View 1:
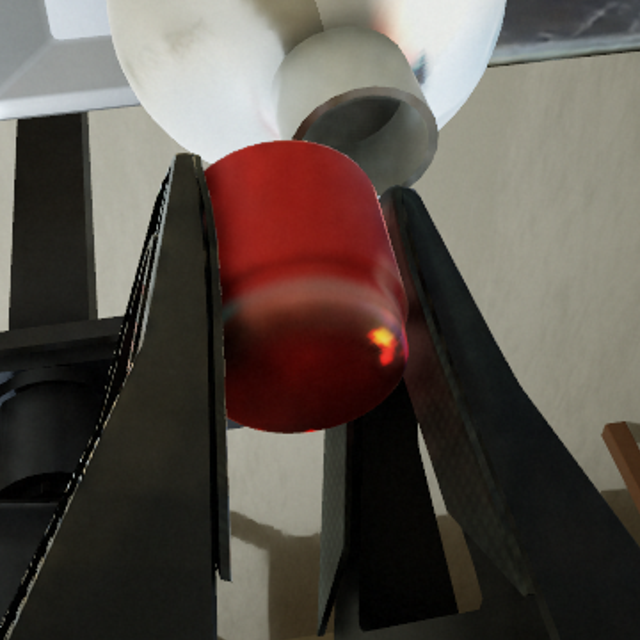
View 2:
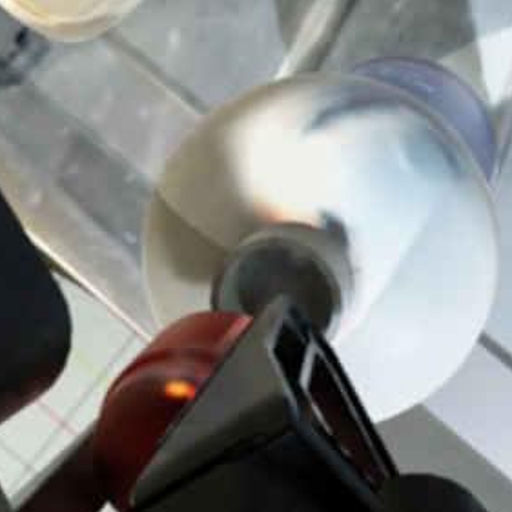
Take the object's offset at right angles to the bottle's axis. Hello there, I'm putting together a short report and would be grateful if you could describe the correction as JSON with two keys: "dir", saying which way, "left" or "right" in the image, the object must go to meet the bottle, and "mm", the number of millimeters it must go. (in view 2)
{"dir": "right", "mm": 6.8}
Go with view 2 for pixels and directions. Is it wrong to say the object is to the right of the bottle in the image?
Yes
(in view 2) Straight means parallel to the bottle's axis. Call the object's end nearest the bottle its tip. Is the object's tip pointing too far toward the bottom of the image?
No
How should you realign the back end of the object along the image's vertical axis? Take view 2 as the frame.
Tilt it up
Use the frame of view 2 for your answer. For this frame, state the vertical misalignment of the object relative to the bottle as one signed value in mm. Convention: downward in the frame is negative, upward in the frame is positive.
-12.9 mm
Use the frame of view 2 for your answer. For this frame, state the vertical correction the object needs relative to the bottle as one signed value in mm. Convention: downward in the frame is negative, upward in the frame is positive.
+12.9 mm
